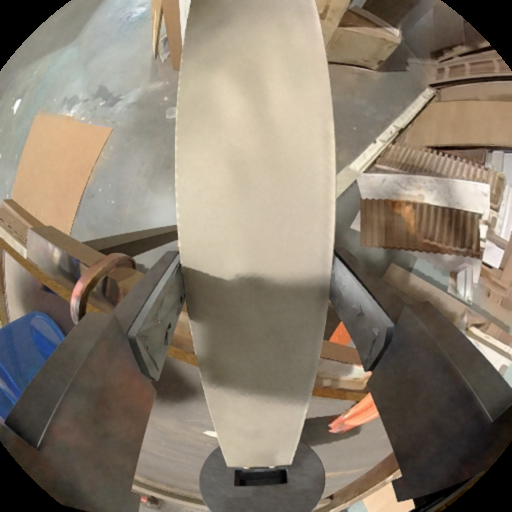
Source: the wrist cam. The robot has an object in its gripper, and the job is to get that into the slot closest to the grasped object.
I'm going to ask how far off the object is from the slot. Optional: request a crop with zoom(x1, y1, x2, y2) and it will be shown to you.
zoom(160, 270, 390, 500)
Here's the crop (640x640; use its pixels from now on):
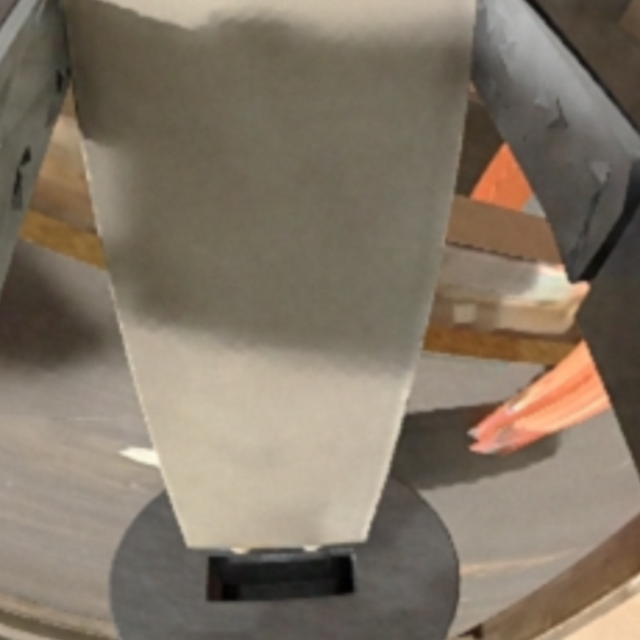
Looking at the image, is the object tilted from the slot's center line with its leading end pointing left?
yes
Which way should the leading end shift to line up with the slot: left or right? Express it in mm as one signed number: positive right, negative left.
-1.1
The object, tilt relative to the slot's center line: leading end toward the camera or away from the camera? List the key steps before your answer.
Leading end at (276, 540)
50 mm back along its center line: (275, 472)
If it were straight, that would be at (257, 460)
The difference has a component of 14.9 px toward the camera
At about 3.39 px/mm, that's 14.9 / 3.39 = 4.4 mm
Its rear end leans asin(4.4 / 50) = 5° that way, so its leading end points away from the camera
Answer: away
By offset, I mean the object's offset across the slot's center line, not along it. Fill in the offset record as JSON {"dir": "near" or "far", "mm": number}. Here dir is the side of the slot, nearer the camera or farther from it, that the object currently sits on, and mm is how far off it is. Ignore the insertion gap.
{"dir": "near", "mm": 5.4}
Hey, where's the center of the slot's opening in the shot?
(281, 576)
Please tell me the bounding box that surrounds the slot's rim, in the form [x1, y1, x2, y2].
[206, 547, 359, 602]
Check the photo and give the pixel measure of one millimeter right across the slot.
3.0
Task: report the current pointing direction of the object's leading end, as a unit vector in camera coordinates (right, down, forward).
[0.01, 0.96, 0.26]
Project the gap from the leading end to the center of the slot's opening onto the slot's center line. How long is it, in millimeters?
Hard to tell from this far: probably 40 to 65 mm. A closer look would settle it.
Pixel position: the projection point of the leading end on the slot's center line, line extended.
(268, 527)
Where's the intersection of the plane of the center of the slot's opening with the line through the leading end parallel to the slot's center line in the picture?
(287, 588)
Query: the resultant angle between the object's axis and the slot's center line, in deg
6°
